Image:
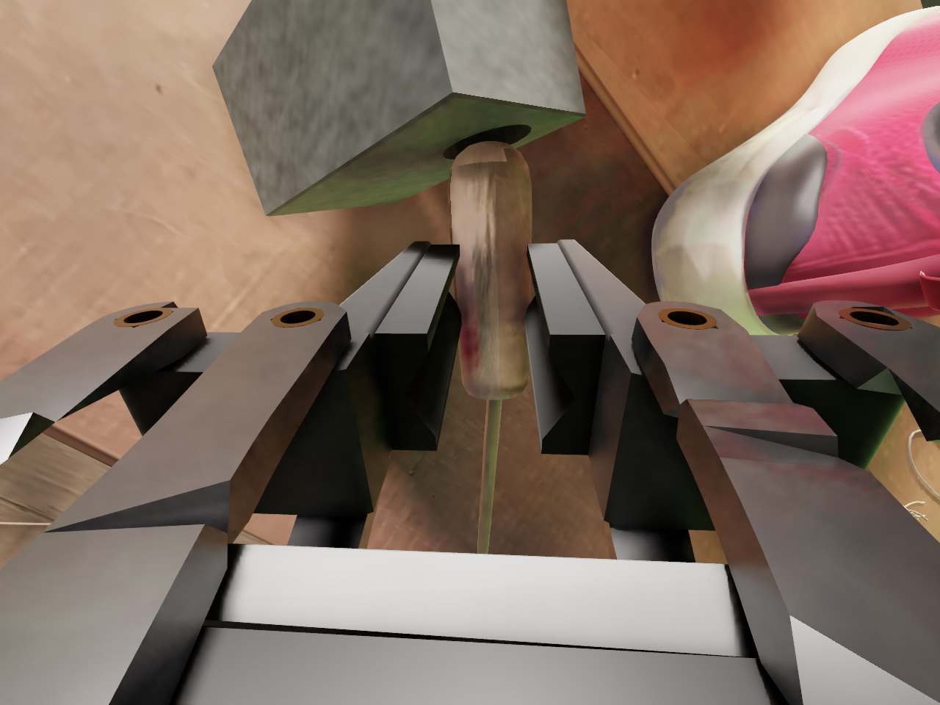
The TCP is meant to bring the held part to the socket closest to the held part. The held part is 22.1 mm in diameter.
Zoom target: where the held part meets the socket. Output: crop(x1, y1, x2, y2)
crop(320, 70, 750, 500)
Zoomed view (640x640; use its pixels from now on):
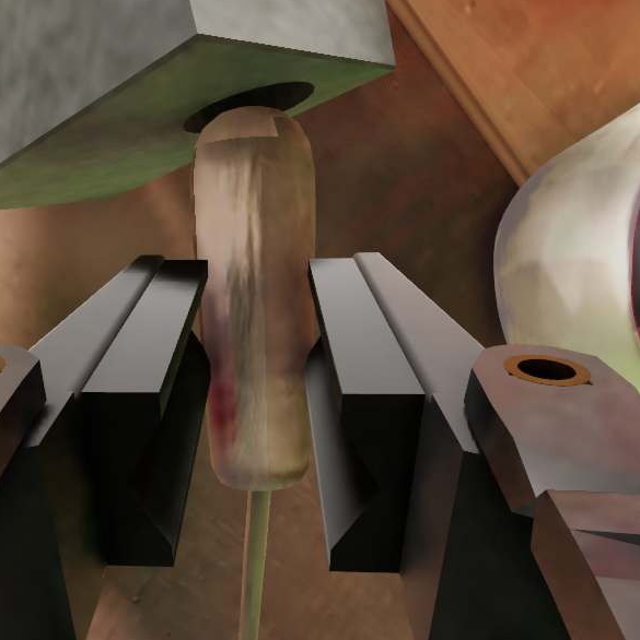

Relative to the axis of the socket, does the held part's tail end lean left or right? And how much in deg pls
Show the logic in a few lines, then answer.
Leading end at (250, 110)
50 mm back along its center line: (258, 391)
If it were straight, that would be at (312, 384)
The difference has a component of 54.0 px left
At about 5.18 px/mm, that's 54.0 / 5.18 = 10.4 mm
Its tail end leans asin(10.4 / 50) = 12° that way, so its leading end points right
Answer: 12 degrees left

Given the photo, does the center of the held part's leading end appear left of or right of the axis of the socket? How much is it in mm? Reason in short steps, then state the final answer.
Leading end at (250, 110), socket at (247, 109)
Gap along the axis ≈ 1.0 mm
Pushed straight in, it lands at (248, 104)
Its miss has a component of 2.0 px right
Scale that way ≈ 5.75 px/mm
Offset = 2.0 / 5.75 = 0.3 mm
Answer: 0.3 mm right

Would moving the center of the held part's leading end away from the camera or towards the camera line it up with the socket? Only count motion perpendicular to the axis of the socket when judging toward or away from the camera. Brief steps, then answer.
Leading end at (250, 110), socket at (247, 109)
Gap along the axis ≈ 1.0 mm
Pushed straight in, it lands at (248, 104)
Its miss has a component of 4.5 px towards the camera
Scale that way ≈ 1.39 px/mm
Offset = 4.5 / 1.39 = 3.2 mm
Answer: Away
